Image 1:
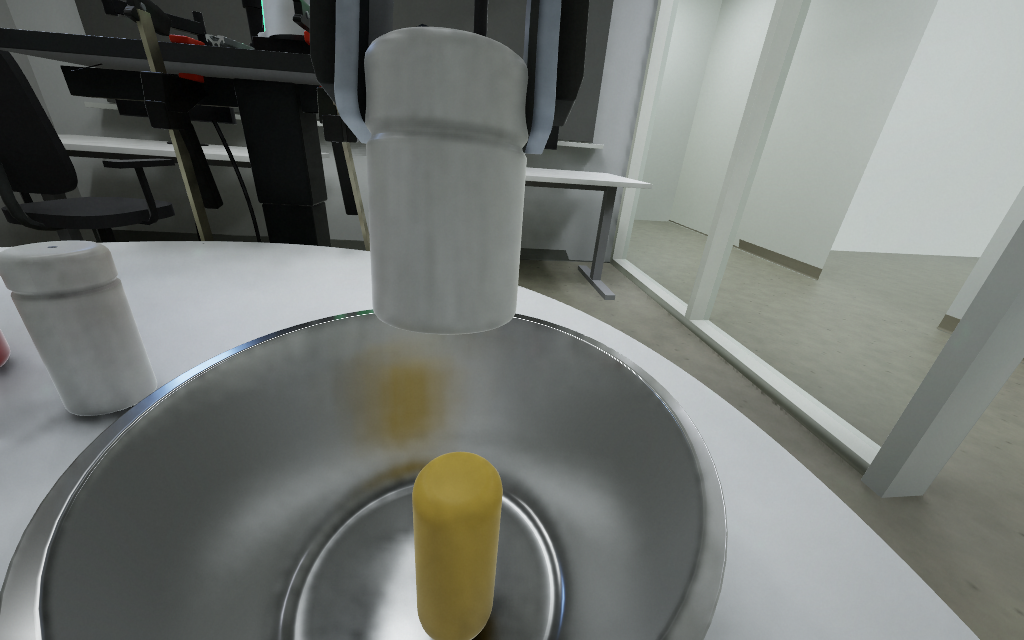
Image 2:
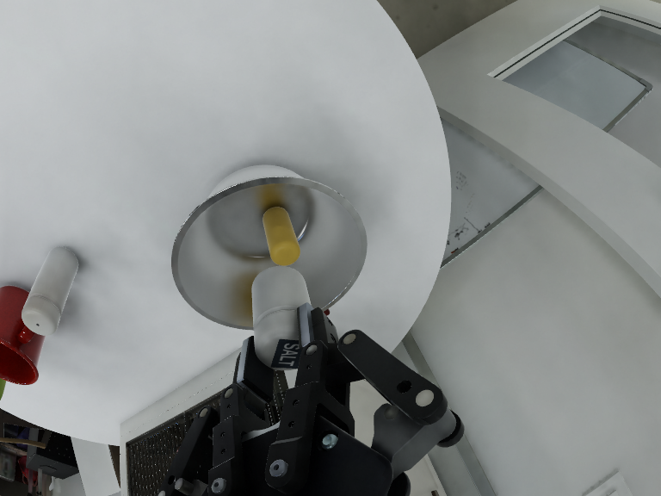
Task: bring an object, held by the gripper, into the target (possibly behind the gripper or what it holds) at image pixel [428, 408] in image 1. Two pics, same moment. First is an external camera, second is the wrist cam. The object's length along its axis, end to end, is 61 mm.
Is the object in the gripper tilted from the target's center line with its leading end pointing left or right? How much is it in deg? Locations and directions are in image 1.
Left, 1°
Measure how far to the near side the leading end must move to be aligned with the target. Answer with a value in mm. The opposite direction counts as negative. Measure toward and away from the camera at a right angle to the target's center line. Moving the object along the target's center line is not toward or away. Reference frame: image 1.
4.9
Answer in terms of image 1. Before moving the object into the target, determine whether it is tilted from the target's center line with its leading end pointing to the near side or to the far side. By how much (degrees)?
Near side, 8°
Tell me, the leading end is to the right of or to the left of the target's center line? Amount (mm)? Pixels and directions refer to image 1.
Right, 5.1 mm
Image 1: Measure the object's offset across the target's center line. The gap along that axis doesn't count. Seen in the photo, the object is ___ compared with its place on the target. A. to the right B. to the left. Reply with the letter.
A
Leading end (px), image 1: [446, 315]
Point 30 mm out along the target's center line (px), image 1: [426, 310]
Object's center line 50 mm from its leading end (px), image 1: [449, 106]
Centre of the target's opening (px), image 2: [272, 268]
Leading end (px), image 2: [278, 286]
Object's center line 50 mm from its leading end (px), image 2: [286, 341]
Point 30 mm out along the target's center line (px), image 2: [279, 296]
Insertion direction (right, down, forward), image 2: [-0.28, -0.62, 0.74]
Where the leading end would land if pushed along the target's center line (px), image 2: [272, 261]
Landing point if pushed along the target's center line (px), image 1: [446, 397]
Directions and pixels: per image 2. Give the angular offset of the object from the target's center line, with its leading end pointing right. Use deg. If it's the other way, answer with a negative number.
4
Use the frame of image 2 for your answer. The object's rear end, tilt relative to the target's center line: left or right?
Left
